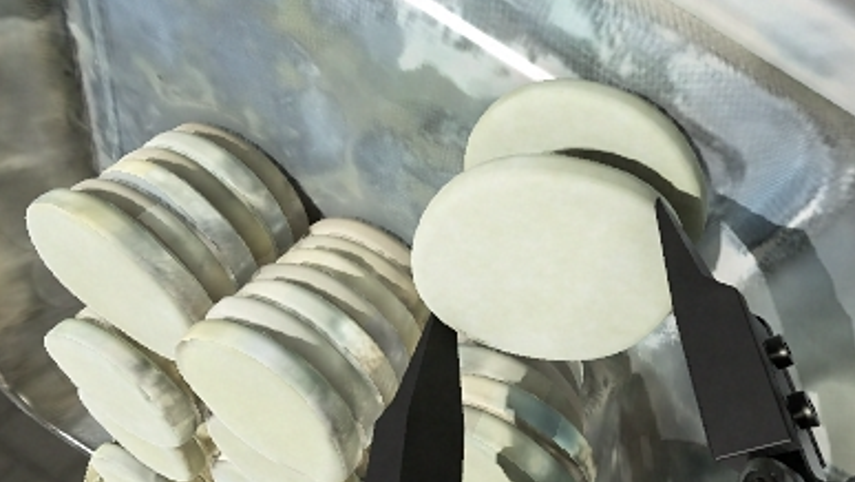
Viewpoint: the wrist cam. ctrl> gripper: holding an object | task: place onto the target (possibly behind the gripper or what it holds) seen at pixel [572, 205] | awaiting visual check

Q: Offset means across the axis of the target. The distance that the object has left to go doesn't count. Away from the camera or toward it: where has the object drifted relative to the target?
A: Away from it
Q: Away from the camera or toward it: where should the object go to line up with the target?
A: Toward it
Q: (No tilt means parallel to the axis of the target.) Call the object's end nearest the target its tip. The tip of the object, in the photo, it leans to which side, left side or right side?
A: left
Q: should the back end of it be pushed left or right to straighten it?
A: left
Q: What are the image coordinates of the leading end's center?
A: (549, 257)
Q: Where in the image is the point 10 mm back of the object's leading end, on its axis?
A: (546, 284)
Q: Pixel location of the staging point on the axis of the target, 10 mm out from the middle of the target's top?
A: (561, 226)
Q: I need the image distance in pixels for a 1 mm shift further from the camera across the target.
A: 2.6
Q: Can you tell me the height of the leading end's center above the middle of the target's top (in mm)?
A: 14.8 mm
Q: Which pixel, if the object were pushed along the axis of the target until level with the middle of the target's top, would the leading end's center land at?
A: (565, 226)
